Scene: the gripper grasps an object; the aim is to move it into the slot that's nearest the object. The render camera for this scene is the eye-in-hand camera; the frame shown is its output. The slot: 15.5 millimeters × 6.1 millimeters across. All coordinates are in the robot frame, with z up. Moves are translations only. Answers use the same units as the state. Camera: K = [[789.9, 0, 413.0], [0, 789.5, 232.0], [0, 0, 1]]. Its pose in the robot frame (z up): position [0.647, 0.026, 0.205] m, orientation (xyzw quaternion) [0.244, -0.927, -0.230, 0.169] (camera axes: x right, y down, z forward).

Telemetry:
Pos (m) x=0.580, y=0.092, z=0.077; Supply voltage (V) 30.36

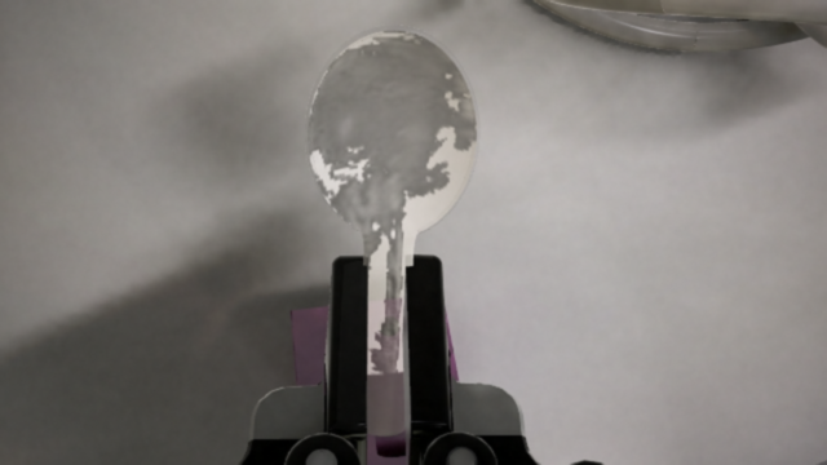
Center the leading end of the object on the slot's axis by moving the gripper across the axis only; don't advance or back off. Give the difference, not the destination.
x=-0.006, y=-0.002, z=0.003
